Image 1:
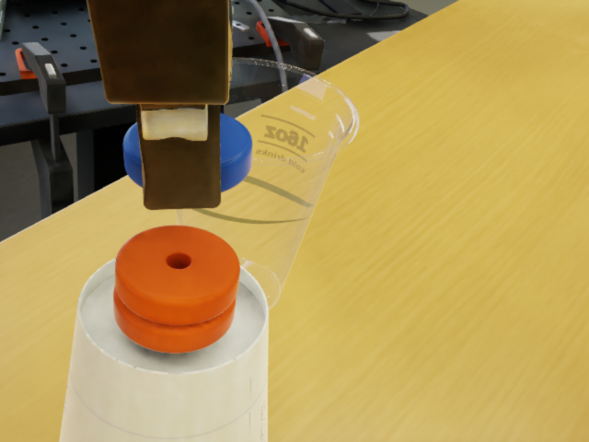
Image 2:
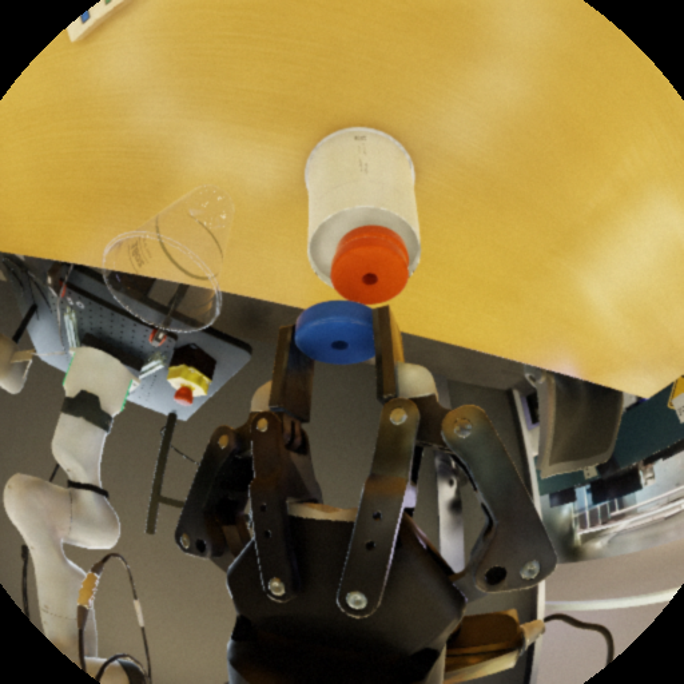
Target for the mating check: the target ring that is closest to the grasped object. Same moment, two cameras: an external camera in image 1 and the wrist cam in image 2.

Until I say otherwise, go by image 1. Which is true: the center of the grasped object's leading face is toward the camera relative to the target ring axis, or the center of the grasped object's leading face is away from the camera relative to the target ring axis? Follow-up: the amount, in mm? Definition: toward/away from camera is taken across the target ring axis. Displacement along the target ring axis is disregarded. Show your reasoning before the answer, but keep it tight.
Image 1: leading end at (188, 165), target ring at (178, 260)
Image 2: leading end at (340, 325), target ring at (369, 279)
Let g be the gap along the axis, d the offset away from image 1's camera, and s the offset to the right in image 1
s ≈ 1.1 mm
In image 1 it looks 28.1 mm out along the axis: 0.77 g + 0.63 d = 28.1
In image 2 it looks -13.6 mm across the axis (right is positive): -0.97 d - 0.25 s = -13.6
Solving: g = 25.3 mm, d = 13.7 mm
Answer: away, 13.7 mm

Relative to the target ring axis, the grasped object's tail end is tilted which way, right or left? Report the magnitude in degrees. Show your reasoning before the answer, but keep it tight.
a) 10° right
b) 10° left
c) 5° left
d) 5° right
Leading end at (188, 165)
10 mm back along its center line: (188, 136)
If it were straight, that would be at (190, 136)
The difference has a component of 2.8 px left
At about 3.48 px/mm, that's 2.8 / 3.48 = 0.8 mm
Its tail end leans asin(0.8 / 10) = 5° that way, so its leading end points right
Answer: c
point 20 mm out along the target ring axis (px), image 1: (182, 206)
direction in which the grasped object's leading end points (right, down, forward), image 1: [-0.05, 0.82, 0.58]
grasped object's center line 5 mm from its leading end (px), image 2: (340, 335)
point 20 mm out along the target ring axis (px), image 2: (371, 311)
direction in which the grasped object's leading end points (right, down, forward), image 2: [0.02, -0.86, 0.51]
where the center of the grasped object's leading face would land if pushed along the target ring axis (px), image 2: (341, 284)
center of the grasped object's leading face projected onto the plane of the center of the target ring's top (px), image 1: (184, 232)
